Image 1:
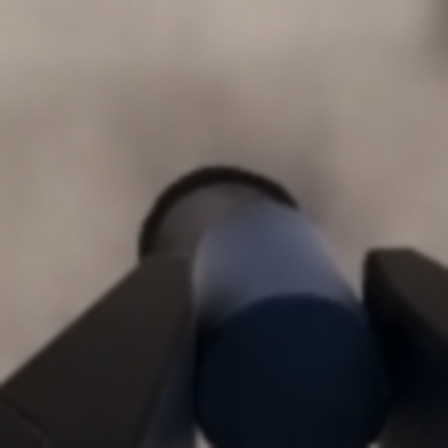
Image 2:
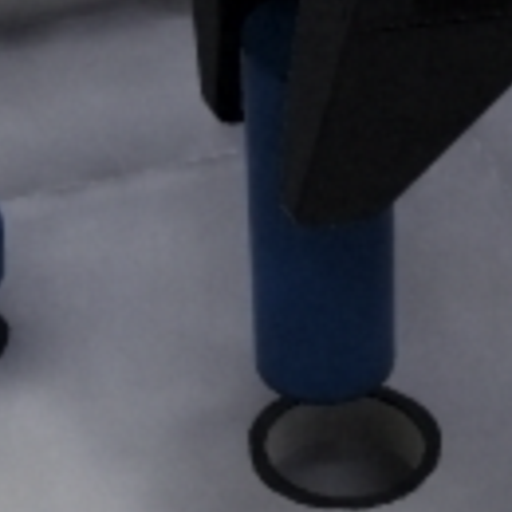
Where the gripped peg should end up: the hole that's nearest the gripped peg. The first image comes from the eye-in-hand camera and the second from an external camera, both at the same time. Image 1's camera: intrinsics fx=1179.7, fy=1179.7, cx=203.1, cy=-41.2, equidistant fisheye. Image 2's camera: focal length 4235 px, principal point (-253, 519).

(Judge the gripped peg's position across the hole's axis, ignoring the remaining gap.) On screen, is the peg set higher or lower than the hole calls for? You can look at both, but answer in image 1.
higher
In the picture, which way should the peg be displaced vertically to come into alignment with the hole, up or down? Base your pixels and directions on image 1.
Down
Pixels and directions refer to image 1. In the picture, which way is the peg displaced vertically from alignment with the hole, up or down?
Up
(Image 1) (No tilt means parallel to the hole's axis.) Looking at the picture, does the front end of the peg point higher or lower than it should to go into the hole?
lower
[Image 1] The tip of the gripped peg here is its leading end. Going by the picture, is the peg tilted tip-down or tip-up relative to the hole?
tip-down
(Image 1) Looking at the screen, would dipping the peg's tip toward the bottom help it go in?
No
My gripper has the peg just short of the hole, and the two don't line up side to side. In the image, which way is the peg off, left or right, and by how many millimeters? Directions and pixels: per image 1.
Right, 3.8 mm
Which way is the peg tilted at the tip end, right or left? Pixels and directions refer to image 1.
Right
